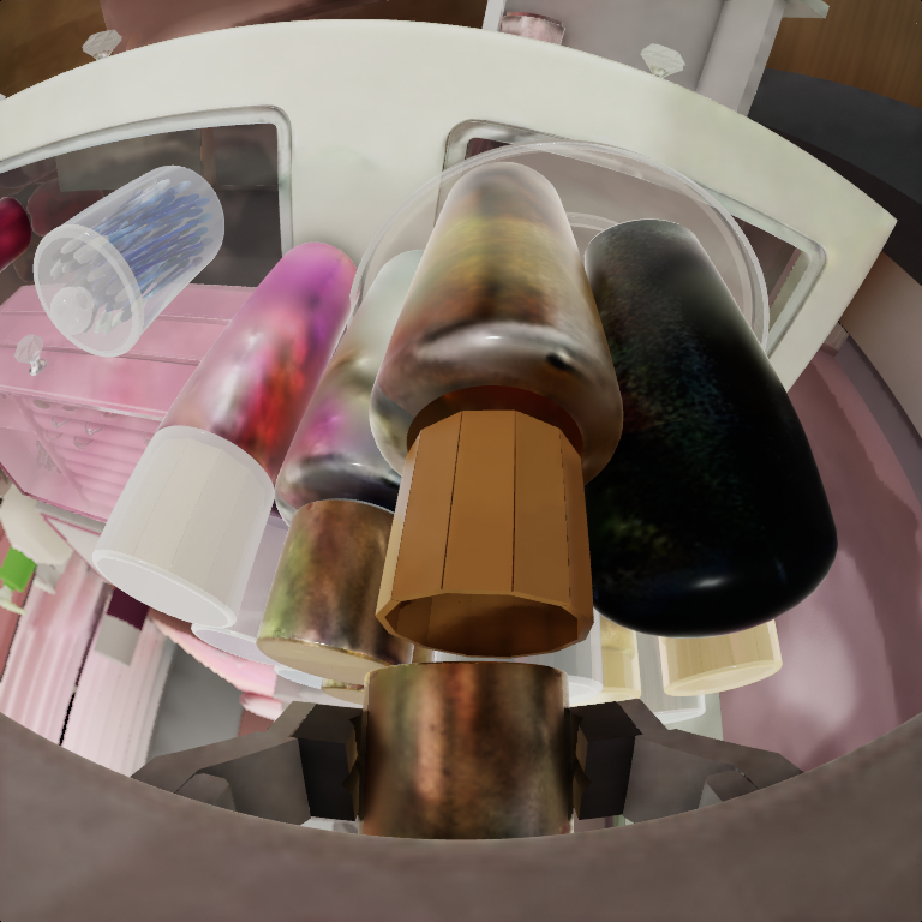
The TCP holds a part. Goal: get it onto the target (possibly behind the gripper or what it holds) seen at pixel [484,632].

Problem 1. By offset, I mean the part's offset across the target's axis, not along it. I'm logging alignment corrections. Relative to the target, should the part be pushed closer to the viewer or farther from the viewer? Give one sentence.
It should be pushed closer to the viewer.
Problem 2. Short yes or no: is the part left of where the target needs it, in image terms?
Yes
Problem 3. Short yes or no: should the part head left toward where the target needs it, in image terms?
No
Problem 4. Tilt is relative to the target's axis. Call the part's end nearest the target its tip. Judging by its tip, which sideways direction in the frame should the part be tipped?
Right
